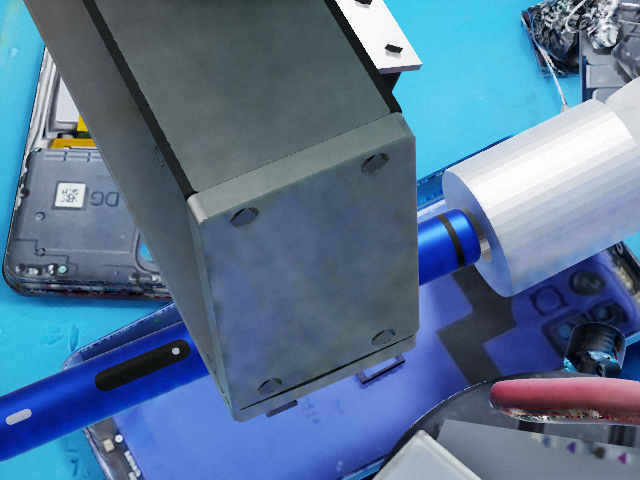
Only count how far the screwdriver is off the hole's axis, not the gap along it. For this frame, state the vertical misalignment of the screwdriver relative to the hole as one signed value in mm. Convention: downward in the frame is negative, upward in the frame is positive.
+1.0 mm
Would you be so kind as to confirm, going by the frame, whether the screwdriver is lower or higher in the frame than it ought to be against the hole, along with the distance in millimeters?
Higher, 1.0 mm
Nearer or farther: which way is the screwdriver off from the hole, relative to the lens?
Nearer
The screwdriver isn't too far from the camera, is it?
No, it isn't.
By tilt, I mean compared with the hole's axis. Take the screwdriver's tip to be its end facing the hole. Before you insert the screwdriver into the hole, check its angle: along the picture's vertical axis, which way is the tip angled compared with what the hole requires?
Down
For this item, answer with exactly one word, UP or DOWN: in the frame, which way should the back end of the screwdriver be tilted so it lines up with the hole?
DOWN
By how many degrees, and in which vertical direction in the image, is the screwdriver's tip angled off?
4° down
